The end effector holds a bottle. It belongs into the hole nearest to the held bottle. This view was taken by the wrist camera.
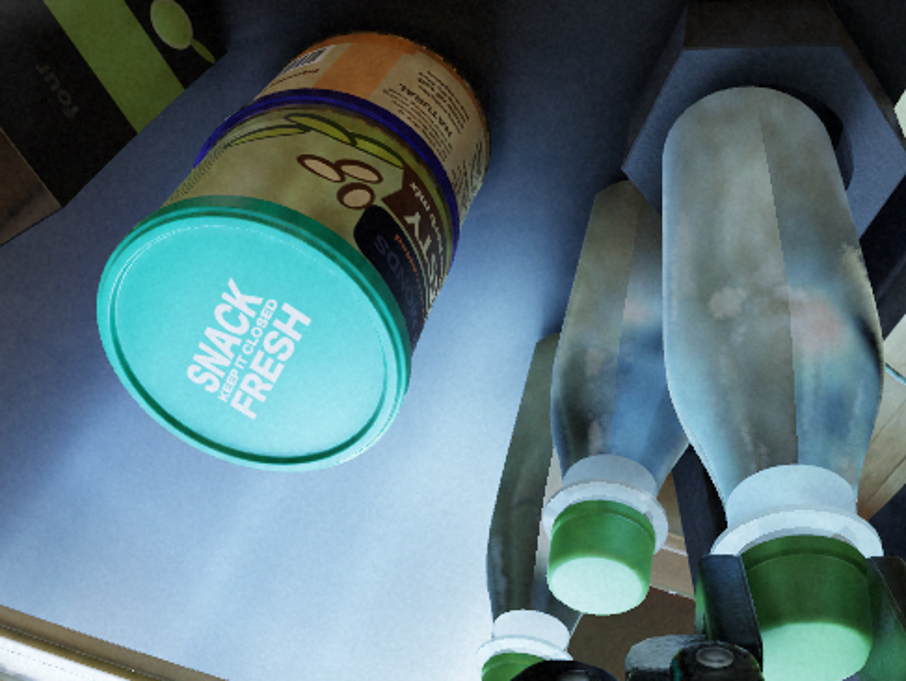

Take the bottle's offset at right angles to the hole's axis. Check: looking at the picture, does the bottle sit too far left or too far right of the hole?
Too far left
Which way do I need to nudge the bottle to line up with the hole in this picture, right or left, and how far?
Right, 5.6 mm
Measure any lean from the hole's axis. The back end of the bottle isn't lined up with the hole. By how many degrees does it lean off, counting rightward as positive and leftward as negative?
+3°
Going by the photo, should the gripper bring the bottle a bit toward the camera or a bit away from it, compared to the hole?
A bit away from the camera, 2.7 mm.
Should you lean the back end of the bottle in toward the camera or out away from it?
toward
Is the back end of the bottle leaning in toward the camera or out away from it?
away
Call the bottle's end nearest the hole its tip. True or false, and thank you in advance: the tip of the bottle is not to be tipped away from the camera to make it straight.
False
